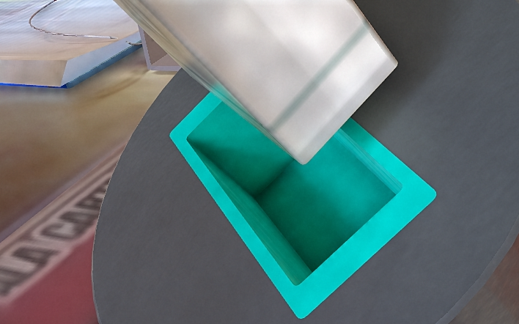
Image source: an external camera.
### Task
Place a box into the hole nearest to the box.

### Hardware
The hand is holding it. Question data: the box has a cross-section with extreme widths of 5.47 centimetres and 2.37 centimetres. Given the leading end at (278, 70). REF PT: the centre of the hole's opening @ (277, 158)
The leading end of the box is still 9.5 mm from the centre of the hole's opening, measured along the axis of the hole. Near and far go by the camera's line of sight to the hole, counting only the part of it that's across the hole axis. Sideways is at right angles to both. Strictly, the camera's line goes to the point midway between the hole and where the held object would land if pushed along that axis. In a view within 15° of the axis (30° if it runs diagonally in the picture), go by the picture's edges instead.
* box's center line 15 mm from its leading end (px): (232, 19)
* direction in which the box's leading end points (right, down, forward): [0.62, 0.50, 0.61]
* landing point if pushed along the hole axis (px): (302, 98)
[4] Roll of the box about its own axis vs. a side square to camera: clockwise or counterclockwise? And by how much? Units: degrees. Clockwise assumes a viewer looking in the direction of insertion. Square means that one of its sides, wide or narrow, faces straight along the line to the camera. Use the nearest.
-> counterclockwise, 9°
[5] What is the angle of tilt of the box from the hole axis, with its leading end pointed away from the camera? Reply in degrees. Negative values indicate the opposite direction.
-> -4
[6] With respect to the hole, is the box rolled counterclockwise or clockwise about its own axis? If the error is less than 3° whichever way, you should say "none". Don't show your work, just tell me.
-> counterclockwise
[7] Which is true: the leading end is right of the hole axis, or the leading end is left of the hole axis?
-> right
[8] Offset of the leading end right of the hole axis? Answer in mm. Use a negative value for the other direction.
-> 12.2
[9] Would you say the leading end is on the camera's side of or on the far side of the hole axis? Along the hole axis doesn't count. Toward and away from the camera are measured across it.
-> far side
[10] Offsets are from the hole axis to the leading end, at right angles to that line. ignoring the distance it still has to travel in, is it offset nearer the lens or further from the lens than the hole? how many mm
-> further from the lens, 8.6 mm
